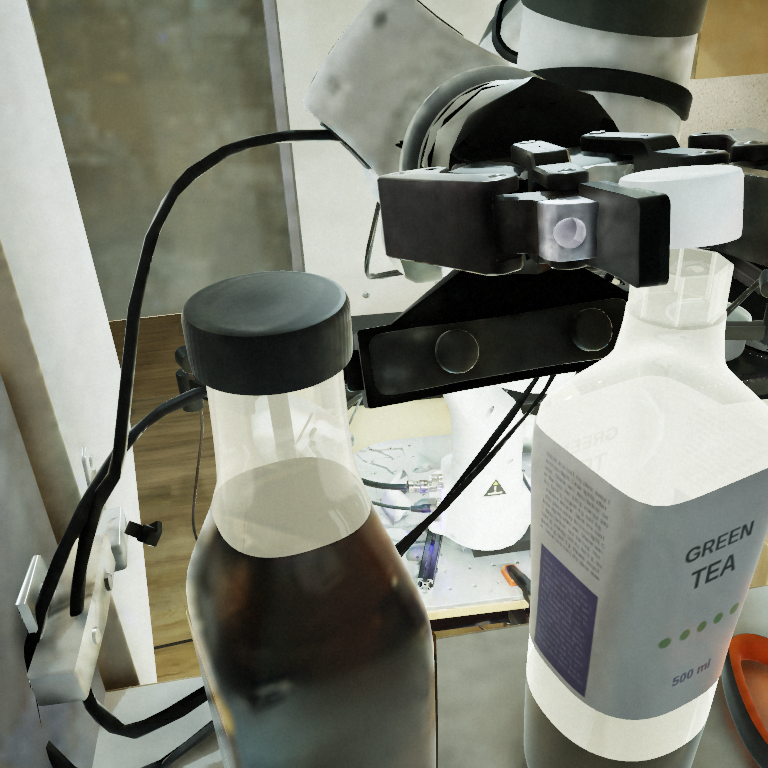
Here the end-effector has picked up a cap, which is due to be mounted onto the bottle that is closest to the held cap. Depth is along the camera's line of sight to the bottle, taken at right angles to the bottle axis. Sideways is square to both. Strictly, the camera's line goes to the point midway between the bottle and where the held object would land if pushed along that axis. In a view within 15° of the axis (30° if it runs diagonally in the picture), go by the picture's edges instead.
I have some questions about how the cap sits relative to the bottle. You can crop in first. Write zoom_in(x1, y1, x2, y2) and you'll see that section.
zoom_in(538, 100, 768, 330)
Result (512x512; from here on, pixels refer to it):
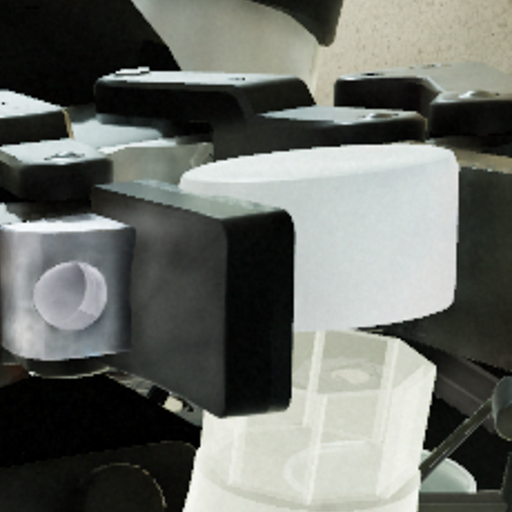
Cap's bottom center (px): (313, 307)
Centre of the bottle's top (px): (322, 359)
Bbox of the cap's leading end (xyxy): [180, 283, 453, 332]
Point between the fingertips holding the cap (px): (415, 302)
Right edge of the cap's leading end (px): (454, 299)
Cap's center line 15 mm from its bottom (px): (314, 177)
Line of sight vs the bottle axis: 70 degrees
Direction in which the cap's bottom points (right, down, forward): [0.12, 0.94, 0.32]
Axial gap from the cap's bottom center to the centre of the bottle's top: 5.6 mm
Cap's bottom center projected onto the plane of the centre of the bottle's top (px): (307, 351)
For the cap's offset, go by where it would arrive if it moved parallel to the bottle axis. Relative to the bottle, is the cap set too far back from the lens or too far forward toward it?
Too far back from the lens, 2.2 mm.
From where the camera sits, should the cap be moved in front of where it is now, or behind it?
in front
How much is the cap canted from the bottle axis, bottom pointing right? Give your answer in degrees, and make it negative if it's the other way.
7
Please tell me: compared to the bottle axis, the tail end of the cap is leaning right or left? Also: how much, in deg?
Left, 7 degrees
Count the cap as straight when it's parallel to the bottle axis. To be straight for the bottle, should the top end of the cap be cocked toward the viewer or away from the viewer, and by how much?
Toward the viewer, 8°
